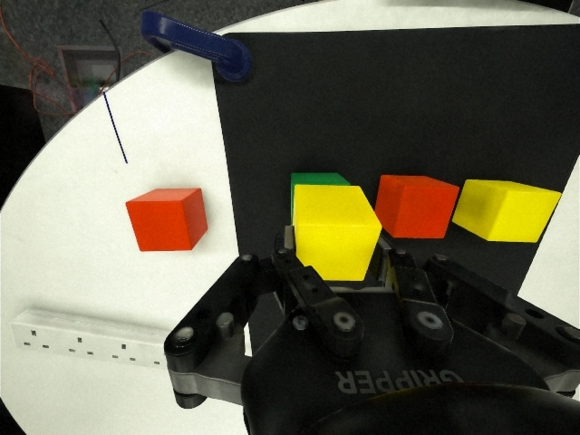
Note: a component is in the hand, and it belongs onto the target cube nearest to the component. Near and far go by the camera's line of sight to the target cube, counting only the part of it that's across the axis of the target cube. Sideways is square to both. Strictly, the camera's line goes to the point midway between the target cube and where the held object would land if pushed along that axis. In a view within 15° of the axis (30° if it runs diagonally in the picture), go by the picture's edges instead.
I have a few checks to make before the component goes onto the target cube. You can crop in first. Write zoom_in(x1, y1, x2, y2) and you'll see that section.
zoom_in(240, 160, 380, 300)
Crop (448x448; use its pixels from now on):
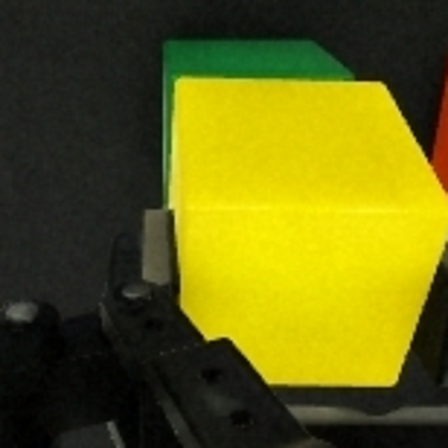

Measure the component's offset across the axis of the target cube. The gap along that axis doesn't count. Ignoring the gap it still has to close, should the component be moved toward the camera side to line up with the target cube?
No

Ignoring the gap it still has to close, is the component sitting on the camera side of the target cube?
Yes

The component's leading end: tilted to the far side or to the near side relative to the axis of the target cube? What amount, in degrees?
near side, 13 degrees

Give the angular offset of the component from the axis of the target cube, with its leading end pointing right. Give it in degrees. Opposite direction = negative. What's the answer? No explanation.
+7

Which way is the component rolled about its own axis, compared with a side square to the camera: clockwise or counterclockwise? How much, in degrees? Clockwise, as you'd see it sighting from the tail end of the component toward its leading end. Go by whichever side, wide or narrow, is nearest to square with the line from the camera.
clockwise, 18 degrees

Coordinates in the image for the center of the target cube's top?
(257, 162)

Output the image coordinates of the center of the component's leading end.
(267, 164)

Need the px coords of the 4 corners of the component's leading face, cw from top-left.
(174, 74), (385, 78), (346, 240), (167, 237)

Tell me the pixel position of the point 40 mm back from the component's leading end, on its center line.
(294, 273)

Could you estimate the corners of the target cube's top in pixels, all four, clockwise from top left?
(167, 73), (356, 72), (338, 242), (166, 244)

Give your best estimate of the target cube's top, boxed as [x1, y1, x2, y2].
[166, 72, 356, 244]

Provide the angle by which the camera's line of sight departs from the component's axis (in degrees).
36 degrees

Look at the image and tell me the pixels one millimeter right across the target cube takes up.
3.7

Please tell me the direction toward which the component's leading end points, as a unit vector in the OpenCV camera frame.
[-0.01, -0.59, 0.81]

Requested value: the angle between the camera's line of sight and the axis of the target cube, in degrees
22 degrees

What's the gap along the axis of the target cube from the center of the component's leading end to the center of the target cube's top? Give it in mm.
13.6 mm

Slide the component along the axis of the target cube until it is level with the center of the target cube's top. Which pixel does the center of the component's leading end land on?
(259, 147)
